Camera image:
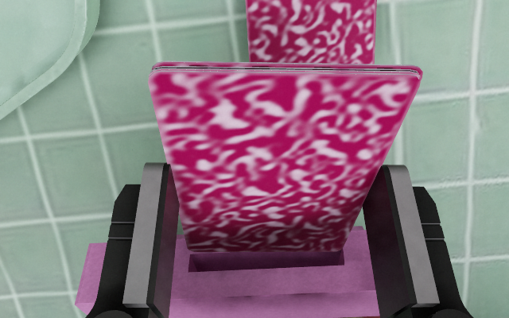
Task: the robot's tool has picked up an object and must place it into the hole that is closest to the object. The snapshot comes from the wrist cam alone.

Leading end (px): [265, 249]
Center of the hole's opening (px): [265, 259]

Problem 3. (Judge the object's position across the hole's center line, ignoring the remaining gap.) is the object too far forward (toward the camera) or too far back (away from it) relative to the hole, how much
too far forward, 2.2 mm

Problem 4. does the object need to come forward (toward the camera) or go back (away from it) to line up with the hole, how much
back, 2.2 mm

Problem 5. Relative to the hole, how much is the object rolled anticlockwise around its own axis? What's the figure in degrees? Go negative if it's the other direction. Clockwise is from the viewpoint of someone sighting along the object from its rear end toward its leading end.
-1
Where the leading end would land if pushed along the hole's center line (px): [266, 264]

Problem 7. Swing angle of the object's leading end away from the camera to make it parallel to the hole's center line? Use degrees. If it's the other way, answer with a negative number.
-1

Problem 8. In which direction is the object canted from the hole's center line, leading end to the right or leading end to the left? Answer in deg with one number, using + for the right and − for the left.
-5

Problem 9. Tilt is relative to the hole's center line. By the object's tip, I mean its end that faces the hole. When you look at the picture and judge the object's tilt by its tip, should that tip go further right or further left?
The tip should go further right.
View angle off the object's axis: 24°
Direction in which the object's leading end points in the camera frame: [-0.03, 0.60, 0.80]
